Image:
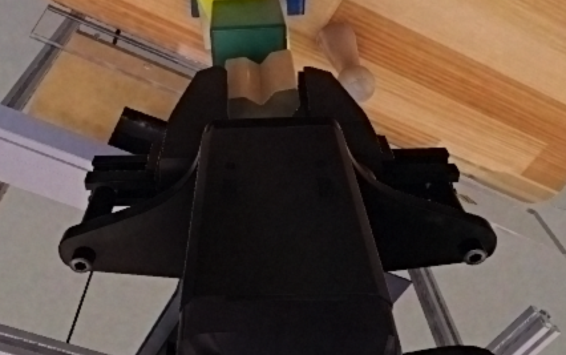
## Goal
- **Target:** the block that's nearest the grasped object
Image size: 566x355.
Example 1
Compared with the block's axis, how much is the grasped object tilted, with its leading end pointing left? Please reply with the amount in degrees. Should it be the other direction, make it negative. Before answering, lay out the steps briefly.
Leading end at [263, 81]
20 mm back along its center line: [265, 114]
If it were straight, that would be at [267, 114]
The difference has a component of 2.0 px left
At about 2.95 px/mm, that's 2.0 / 2.95 = 0.7 mm
Its back end leans asin(0.7 / 20) = 2° that way, so its leading end points right
Answer: -2
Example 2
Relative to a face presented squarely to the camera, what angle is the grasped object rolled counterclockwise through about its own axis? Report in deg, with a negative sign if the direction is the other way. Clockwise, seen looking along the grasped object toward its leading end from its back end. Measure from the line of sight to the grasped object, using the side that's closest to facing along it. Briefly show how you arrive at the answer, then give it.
Across its leading end, its midline runs from [231, 86] to [295, 76]
Square to the camera, that would run from [231, 83] to [296, 79]
So it's rolled about 7° counterclockwise
Answer: +7
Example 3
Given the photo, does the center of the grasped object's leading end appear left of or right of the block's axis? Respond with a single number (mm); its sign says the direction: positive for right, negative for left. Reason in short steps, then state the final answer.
Leading end at [263, 81], block at [249, 60]
Gap along the axis ≈ 8.1 mm
Pushed straight on, it lands at [262, 70]
Its miss has a component of 11.4 px right
Scale that way ≈ 2.54 px/mm
Offset = 11.4 / 2.54 = 4.5 mm
Answer: +4.5
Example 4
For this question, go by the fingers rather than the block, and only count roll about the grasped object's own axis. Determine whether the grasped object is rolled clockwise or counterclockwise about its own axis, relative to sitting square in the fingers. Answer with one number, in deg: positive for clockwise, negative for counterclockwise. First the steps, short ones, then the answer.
Across its leading end, its midline runs from [231, 86] to [295, 76]
Square in the fingers, that would run from [230, 82] to [296, 80]
So it's rolled about 9° counterclockwise
Answer: -9
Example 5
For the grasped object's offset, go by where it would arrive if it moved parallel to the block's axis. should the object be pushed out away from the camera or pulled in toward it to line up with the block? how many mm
pulled in toward the camera, 5.2 mm
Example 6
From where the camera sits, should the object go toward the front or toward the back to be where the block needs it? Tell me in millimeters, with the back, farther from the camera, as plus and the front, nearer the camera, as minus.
-5.2 mm
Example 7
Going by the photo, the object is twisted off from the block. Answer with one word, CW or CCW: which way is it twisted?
CCW
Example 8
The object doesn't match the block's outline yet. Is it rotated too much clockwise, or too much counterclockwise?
It's rotated too much counterclockwise.
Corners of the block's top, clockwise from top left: [209, 28], [287, 24], [287, 89], [214, 93]
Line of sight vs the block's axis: 30 deg
